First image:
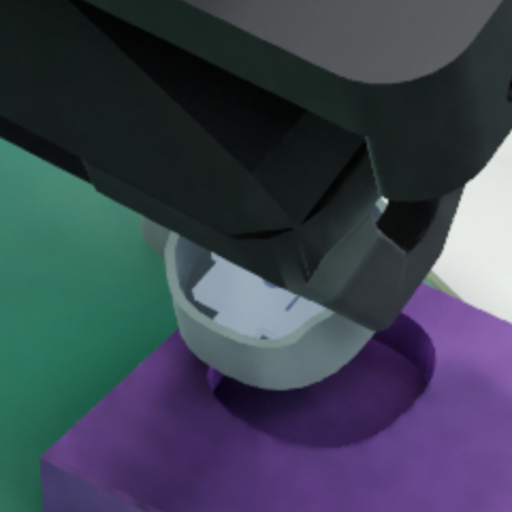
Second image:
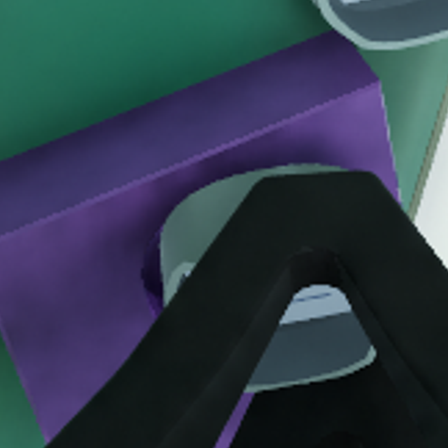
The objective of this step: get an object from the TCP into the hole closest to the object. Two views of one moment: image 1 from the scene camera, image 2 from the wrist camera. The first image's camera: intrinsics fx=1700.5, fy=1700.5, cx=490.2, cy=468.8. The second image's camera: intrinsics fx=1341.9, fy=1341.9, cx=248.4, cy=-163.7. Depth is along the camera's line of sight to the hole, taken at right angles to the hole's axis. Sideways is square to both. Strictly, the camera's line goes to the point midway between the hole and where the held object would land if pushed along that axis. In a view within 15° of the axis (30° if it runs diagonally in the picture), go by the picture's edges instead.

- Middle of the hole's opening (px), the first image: [324, 363]
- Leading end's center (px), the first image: [289, 297]
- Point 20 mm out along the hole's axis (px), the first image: [334, 242]
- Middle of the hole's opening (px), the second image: [251, 254]
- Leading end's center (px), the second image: [275, 240]
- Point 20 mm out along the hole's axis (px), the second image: [310, 367]
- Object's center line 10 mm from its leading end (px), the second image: [286, 302]
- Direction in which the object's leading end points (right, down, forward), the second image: [-0.12, -0.47, 0.87]
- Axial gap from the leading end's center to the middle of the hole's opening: 6 mm
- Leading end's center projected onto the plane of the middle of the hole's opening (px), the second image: [258, 210]
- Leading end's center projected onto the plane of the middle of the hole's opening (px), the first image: [287, 332]
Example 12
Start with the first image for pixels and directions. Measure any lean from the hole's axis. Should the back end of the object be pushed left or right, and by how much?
Right, 7°
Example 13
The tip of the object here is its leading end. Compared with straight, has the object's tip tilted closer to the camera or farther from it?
Farther from the camera.
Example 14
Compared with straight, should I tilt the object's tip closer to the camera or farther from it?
Closer to the camera.
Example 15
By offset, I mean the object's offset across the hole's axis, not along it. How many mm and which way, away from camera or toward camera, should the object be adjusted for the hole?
5 mm toward the camera.
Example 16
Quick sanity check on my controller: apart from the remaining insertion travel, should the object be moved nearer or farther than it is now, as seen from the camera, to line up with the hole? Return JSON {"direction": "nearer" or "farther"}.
{"direction": "nearer"}
